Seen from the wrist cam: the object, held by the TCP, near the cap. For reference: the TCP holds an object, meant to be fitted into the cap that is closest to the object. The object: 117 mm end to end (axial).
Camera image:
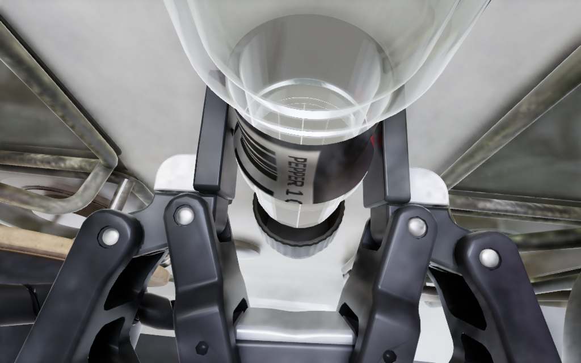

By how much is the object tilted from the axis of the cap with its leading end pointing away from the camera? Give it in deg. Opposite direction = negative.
5.7

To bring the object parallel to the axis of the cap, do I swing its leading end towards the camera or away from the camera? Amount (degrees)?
Towards, 5.7°

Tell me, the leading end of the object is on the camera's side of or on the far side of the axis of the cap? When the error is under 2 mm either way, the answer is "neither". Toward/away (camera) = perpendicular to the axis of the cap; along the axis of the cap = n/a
Far side

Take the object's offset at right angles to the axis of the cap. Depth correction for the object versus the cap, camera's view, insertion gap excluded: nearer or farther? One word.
nearer

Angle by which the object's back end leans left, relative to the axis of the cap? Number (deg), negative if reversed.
-1.3

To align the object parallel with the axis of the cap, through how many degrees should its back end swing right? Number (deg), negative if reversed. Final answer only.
-1.3

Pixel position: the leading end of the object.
(298, 188)

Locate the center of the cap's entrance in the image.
(298, 200)

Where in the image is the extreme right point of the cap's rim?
(341, 202)

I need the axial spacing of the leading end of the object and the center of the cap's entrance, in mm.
7.4 mm

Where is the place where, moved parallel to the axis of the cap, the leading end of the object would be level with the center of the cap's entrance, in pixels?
(298, 195)
